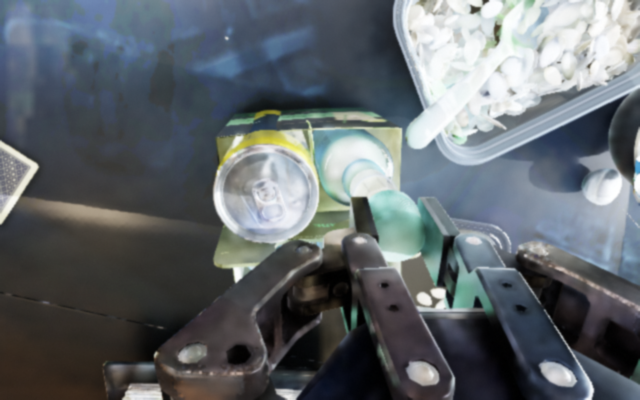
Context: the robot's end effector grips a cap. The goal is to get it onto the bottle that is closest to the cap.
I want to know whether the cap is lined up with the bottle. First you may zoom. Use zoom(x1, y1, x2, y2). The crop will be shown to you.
zoom(330, 160, 430, 260)
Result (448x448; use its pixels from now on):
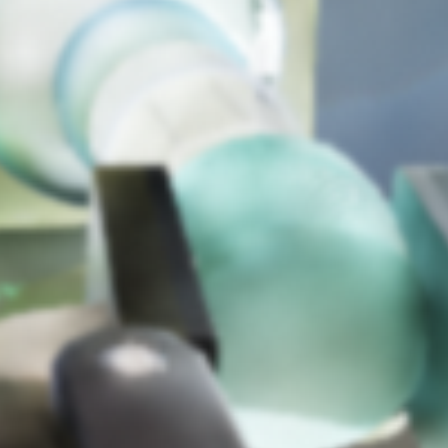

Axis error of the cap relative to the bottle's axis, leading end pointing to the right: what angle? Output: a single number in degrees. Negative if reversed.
+6

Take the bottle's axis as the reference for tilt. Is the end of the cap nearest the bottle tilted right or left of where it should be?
right

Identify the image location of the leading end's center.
[261, 244]

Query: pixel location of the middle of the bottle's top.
[235, 210]

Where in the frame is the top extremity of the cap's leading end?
[271, 132]

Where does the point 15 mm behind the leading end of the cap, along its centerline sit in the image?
[287, 315]

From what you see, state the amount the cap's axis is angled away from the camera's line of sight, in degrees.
28

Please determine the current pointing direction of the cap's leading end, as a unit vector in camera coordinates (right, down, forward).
[0.00, -0.42, 0.91]

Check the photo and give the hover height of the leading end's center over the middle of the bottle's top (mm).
11

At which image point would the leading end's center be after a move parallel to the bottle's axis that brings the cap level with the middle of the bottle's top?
[235, 208]

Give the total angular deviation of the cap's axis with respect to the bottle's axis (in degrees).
8
